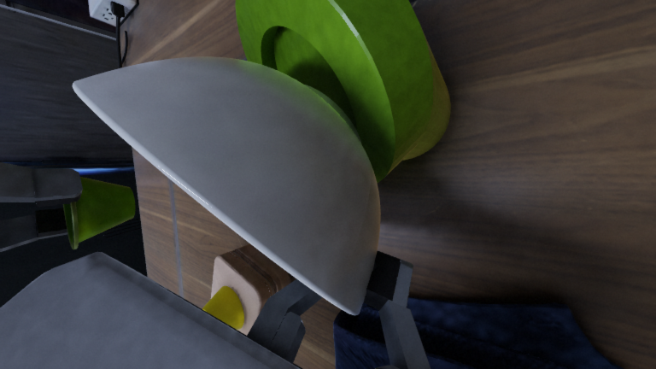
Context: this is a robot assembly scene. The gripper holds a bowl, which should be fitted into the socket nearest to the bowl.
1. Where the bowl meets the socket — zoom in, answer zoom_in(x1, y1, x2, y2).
zoom_in(140, 40, 440, 340)
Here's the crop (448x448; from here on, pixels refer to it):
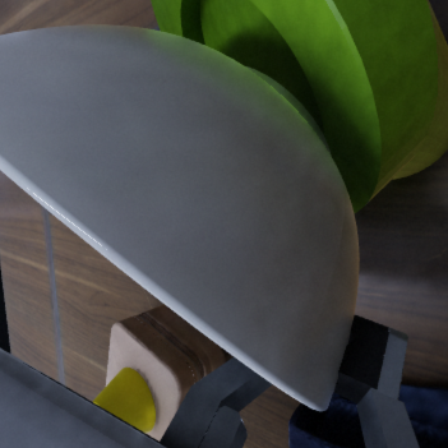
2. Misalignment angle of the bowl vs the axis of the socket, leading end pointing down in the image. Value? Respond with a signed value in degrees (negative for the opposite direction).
-8
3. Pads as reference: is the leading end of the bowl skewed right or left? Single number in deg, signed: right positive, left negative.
+15
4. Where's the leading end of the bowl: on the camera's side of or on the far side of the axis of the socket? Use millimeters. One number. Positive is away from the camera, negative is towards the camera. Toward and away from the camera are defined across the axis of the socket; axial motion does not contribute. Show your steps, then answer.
Leading end at [270, 133], socket at [248, 97]
Gap along the axis ≈ 4.6 mm
Pushed straight in, it lands at [278, 126]
Its miss has a component of 8.8 px towards the camera
Scale that way ≈ 1.11 px/mm
Offset = 8.8 / 1.11 = 7.9 mm
So: -7.9
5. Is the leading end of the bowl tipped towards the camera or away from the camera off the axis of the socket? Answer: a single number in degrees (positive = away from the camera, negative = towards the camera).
+3
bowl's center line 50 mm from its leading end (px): [181, 227]
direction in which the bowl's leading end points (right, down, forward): [0.61, -0.73, 0.30]
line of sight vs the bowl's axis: 63°
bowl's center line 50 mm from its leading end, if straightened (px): [165, 212]
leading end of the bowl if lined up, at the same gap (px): [240, 103]
